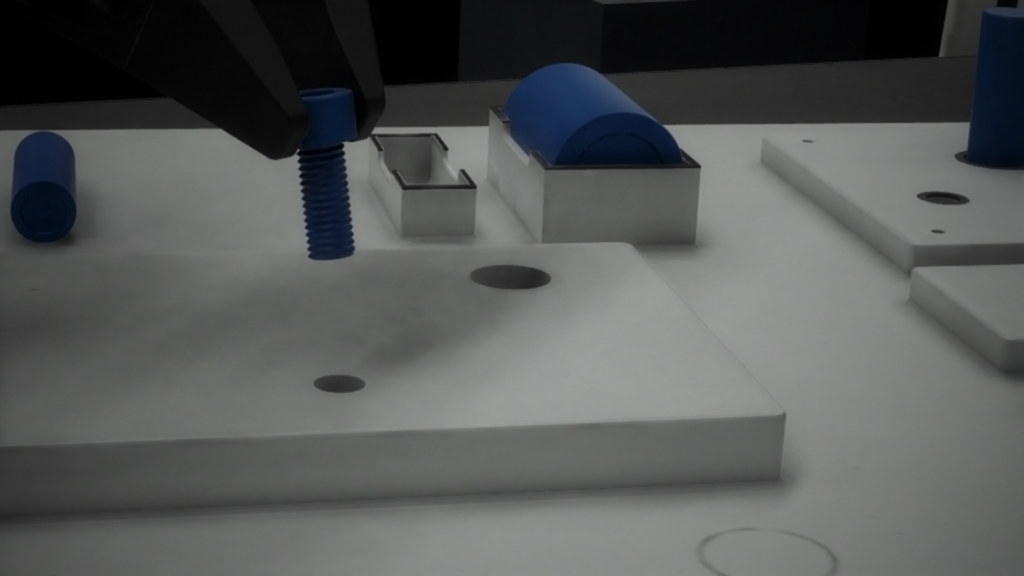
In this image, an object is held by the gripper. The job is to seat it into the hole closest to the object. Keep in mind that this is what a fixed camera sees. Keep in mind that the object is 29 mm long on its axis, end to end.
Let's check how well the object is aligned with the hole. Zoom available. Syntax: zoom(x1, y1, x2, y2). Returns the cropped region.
zoom(130, 60, 540, 470)
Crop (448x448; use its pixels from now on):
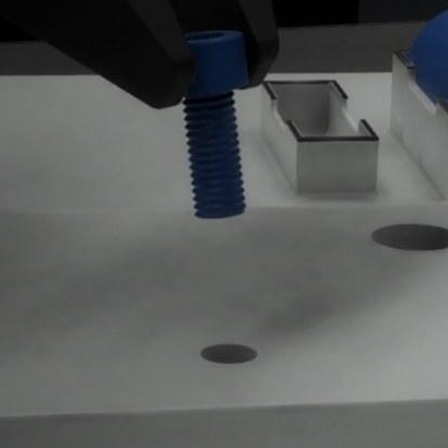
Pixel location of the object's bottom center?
(220, 213)
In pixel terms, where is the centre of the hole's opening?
(229, 353)
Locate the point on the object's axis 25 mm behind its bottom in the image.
(204, 58)
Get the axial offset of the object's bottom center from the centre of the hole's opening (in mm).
22 mm
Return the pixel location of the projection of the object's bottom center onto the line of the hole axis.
(231, 221)
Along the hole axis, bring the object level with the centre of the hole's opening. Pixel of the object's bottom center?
(218, 344)
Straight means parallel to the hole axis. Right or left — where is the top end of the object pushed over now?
It is pushed over to the left.
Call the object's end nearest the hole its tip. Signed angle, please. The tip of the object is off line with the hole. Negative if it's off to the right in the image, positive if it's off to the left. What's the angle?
-7°
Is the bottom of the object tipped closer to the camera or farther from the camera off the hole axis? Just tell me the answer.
closer
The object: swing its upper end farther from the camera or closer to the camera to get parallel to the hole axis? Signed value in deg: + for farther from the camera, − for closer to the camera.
-5
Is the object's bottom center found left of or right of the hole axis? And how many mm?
left, 2 mm
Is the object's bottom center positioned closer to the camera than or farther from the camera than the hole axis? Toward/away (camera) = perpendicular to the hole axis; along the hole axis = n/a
farther
